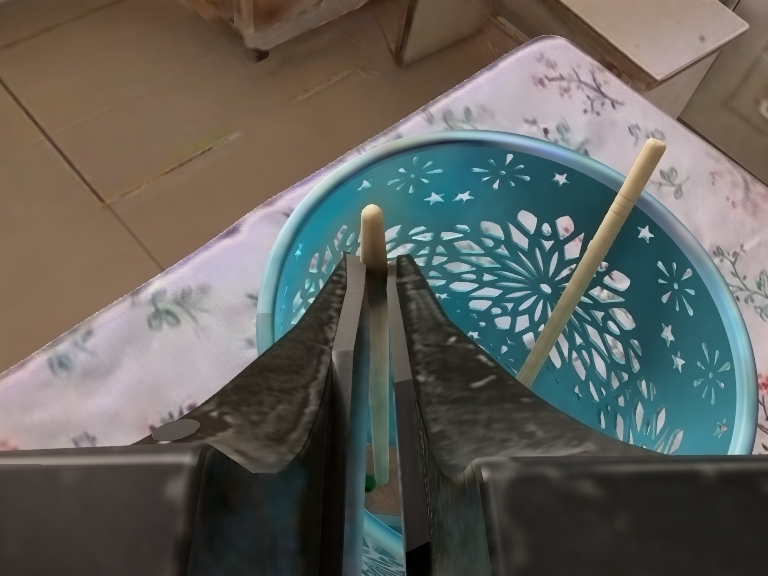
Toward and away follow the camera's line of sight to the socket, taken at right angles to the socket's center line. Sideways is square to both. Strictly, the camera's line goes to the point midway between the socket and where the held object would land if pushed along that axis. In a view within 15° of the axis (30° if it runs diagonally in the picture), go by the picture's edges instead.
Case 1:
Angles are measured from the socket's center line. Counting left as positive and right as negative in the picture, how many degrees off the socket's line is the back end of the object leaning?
6°

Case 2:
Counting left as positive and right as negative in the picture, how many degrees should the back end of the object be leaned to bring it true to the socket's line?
-6°

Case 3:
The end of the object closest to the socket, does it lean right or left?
It leans right.

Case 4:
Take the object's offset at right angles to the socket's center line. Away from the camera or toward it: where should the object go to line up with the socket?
Toward it

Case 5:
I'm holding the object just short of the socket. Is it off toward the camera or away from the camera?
It's off away from the camera.

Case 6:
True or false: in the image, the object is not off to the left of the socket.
True

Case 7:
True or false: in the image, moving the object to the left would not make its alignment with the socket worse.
True

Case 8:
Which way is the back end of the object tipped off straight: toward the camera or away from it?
The back end is tipped toward the camera.

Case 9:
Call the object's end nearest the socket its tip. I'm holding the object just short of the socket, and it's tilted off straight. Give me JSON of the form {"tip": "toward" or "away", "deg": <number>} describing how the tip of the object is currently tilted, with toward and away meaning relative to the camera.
{"tip": "away", "deg": 5}

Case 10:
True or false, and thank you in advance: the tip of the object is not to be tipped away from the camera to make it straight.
True
